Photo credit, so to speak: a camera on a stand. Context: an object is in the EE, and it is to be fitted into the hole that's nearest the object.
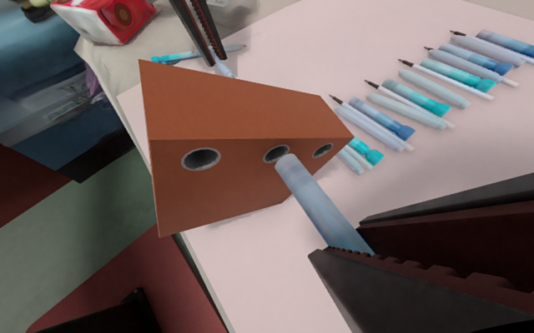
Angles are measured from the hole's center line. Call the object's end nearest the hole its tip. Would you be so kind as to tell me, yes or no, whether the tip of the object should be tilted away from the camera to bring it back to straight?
No

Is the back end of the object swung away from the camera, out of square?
No

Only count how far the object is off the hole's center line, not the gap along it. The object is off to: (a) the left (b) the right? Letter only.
b

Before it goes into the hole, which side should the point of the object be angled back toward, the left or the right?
It should be angled back toward the right.

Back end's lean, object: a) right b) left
a

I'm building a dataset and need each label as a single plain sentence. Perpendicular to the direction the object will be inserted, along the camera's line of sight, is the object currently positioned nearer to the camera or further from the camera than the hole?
It is positioned nearer to the camera.
